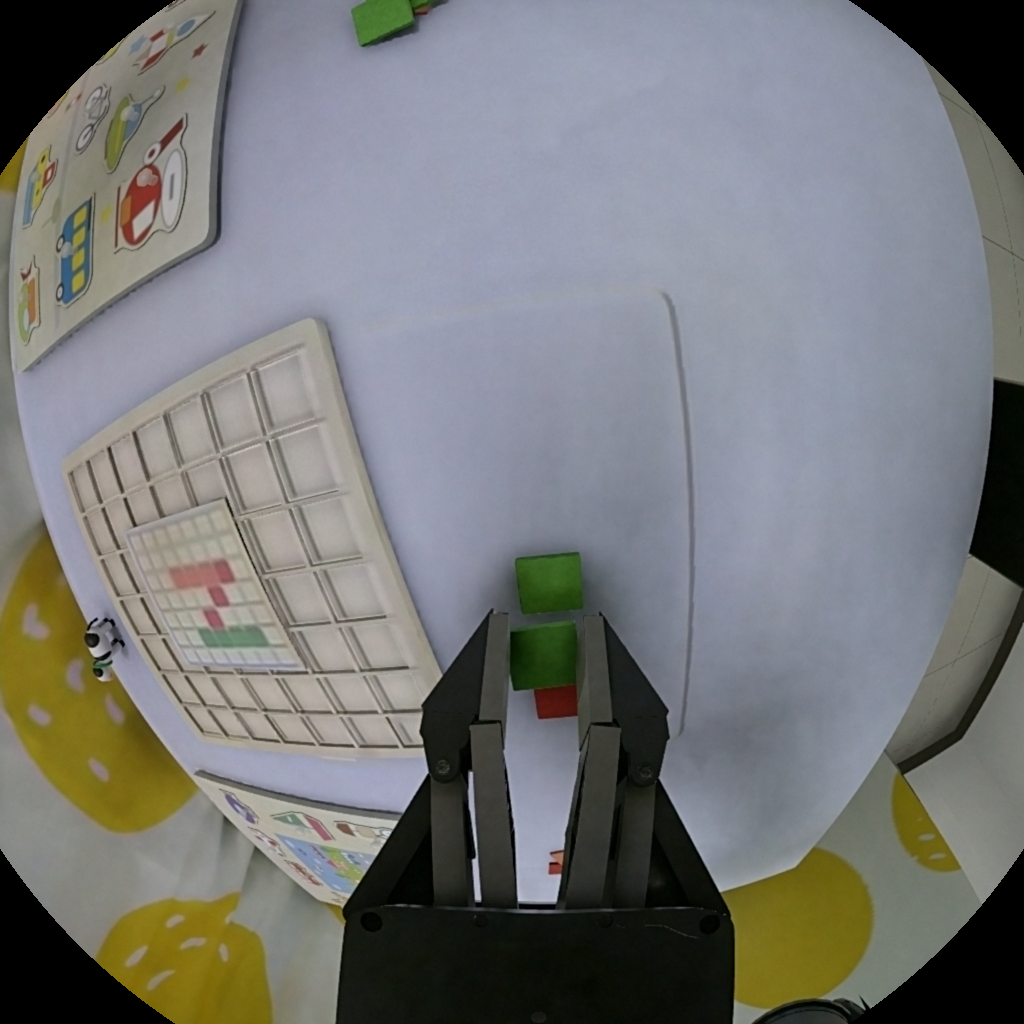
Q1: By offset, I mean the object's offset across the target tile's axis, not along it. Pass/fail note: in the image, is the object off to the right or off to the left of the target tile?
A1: Off to the left

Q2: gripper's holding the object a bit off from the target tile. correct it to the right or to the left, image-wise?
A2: to the right

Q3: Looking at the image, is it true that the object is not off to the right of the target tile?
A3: Yes

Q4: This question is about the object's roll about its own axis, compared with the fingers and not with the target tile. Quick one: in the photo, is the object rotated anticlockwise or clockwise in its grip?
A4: It's rotated anticlockwise in its grip.

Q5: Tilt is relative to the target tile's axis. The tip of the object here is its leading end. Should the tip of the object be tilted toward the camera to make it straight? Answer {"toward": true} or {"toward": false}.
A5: {"toward": true}

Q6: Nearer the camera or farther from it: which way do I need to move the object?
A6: Nearer the camera.

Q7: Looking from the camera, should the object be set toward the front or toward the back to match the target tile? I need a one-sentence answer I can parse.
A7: It should be set toward the front.

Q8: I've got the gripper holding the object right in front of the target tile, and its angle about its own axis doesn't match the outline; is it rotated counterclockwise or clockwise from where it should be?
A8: It's rotated 3° counterclockwise from where it should be.

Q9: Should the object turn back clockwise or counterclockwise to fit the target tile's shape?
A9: clockwise

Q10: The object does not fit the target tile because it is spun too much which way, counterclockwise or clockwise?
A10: counterclockwise
